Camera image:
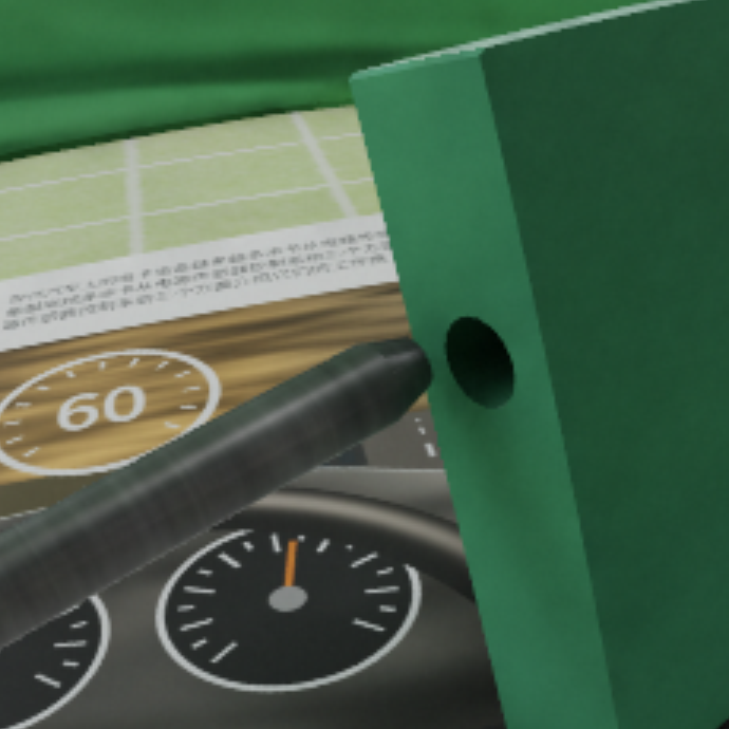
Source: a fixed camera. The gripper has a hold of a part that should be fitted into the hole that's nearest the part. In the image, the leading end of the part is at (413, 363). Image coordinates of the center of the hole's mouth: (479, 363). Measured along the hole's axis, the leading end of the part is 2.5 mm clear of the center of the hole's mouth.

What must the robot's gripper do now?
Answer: Swing the part's rear end 2.5° up in the image and 3.9° closer to the camera, pivoting on its leading end. Move the part 1.9 mm down in the image and 3.4 mm closer to the camera. Then slide it straight in.
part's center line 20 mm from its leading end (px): (172, 494)
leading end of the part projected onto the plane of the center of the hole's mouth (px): (440, 350)
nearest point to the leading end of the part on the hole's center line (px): (452, 376)
